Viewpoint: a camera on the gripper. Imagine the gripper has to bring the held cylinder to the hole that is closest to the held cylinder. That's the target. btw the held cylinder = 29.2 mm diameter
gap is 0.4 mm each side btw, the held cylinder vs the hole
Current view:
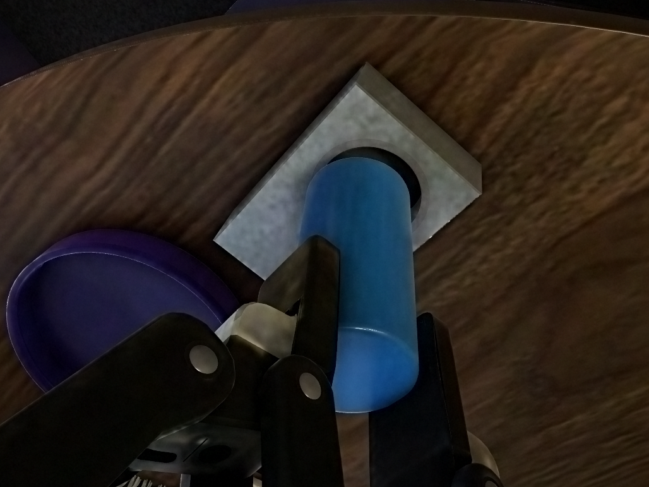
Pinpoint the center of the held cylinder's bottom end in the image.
x=357, y=199

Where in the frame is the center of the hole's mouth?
x=369, y=194

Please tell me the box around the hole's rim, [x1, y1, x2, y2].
[318, 146, 421, 239]

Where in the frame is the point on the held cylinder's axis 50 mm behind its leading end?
x=350, y=336

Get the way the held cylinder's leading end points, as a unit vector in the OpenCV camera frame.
[0.04, -0.61, 0.79]

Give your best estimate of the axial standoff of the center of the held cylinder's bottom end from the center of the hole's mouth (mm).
4 mm

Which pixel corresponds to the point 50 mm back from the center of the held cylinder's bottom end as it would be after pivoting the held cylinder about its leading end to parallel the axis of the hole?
x=320, y=307

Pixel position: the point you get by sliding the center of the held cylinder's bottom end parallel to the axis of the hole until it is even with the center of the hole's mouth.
x=360, y=192

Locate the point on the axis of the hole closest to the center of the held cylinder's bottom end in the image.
x=367, y=201

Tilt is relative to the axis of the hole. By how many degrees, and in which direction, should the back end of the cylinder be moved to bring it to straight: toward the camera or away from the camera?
7°, toward the camera

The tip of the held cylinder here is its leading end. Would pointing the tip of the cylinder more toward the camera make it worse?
Yes

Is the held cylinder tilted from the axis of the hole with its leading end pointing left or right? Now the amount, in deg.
Left, 9 deg

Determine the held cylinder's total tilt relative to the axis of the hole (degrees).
12 deg
